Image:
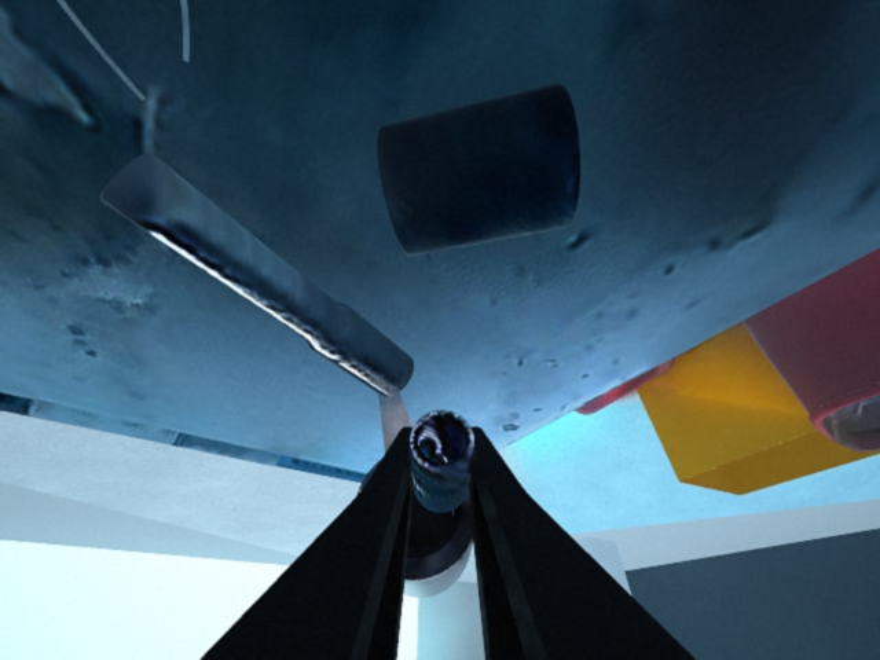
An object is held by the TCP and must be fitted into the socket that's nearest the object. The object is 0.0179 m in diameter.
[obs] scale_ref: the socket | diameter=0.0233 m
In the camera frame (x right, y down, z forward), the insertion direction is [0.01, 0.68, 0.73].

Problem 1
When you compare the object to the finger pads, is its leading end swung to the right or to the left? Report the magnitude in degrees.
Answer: 0°
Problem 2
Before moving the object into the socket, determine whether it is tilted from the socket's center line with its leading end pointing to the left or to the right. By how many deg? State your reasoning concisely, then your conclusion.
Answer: Leading end at (440, 482)
30 mm back along its center line: (442, 442)
If it were straight, that would be at (439, 441)
The difference has a component of 2.0 px to the right
At about 3.84 px/mm, that's 2.0 / 3.84 = 0.5 mm
Its back end leans asin(0.5 / 30) = 1° that way, so its leading end points to the left
=> Left, 1°
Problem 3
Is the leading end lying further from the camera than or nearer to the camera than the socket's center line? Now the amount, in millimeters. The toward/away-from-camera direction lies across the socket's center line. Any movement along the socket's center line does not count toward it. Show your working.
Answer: Leading end at (440, 482), socket at (416, 504)
Gap along the axis ≈ 0.4 mm
Pushed straight in, it lands at (440, 483)
Its miss has a component of 18.2 px further from the camera
Scale that way ≈ 3.3 px/mm
Offset = 18.2 / 3.3 = 5.5 mm
=> Further, 5.5 mm
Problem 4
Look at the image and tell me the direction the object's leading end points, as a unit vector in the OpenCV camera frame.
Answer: [-0.01, 0.68, 0.74]
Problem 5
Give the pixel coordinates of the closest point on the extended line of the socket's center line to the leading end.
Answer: (416, 504)
